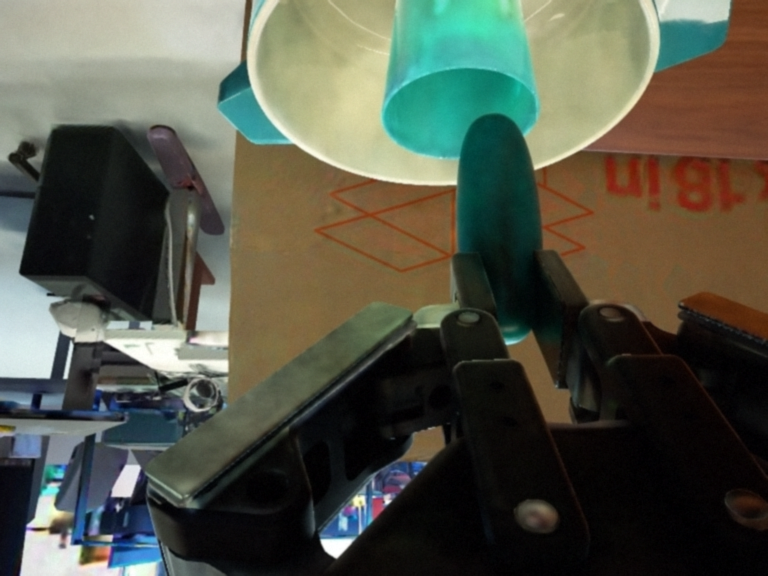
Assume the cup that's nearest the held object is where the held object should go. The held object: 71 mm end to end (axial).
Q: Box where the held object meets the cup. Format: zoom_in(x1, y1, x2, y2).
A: zoom_in(340, 50, 710, 420)
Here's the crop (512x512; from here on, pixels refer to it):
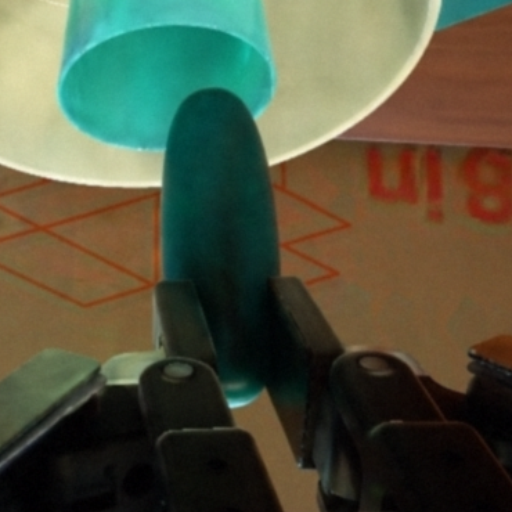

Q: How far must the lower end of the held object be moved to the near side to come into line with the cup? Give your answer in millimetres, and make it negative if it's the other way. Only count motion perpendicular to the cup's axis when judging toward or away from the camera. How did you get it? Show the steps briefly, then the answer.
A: Leading end at (209, 95), cup at (165, 94)
Gap along the axis ≈ 1.3 mm
Pushed straight in, it lands at (209, 90)
Its miss has a component of 0.2 px to the near side
Scale that way ≈ 2.61 px/mm
Offset = 0.2 / 2.61 = 0.1 mm
Answer: -0.1

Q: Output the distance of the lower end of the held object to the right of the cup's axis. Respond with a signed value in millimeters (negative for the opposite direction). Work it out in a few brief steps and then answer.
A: Leading end at (209, 95), cup at (165, 94)
Gap along the axis ≈ 1.3 mm
Pushed straight in, it lands at (209, 90)
Its miss has a component of 44.1 px right
Scale that way ≈ 4.52 px/mm
Offset = 44.1 / 4.52 = 9.8 mm
Answer: +9.8

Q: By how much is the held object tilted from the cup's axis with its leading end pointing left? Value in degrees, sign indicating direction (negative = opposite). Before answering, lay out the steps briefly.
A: Leading end at (209, 95)
50 mm back along its center line: (221, 306)
If it were straight, that would be at (220, 305)
The difference has a component of 1.7 px right
At about 4.99 px/mm, that's 1.7 / 4.99 = 0.3 mm
Its rear end leans asin(0.3 / 50) = 0° that way
Answer: 0

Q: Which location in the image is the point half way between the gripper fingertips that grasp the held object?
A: (225, 322)

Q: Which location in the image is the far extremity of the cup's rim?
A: (169, 148)

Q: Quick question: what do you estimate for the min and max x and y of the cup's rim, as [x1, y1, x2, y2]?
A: [62, 26, 271, 148]

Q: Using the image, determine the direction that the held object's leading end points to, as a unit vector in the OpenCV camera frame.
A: [0.01, -0.95, 0.32]

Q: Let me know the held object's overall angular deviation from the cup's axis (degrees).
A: 1 deg
